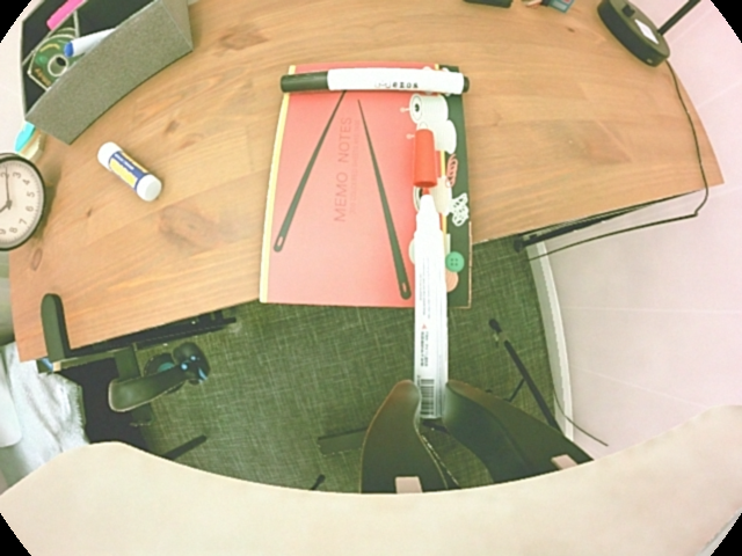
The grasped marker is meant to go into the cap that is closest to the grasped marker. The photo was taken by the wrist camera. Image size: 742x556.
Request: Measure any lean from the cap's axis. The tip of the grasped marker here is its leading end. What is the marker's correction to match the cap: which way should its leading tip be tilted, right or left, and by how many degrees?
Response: Right, 2.6 degrees
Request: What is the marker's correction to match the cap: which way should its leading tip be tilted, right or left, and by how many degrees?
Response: Right, 2.6 degrees
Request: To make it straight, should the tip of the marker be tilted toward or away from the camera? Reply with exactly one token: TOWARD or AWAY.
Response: TOWARD
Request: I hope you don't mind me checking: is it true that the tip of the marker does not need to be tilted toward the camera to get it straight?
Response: No
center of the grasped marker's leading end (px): (426, 189)
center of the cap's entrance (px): (425, 184)
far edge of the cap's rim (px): (425, 187)
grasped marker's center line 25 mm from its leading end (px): (428, 227)
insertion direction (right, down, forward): [0.03, -1.00, 0.02]
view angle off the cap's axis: 70.8°
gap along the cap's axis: 4 mm
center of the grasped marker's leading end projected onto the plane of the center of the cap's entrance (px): (426, 183)
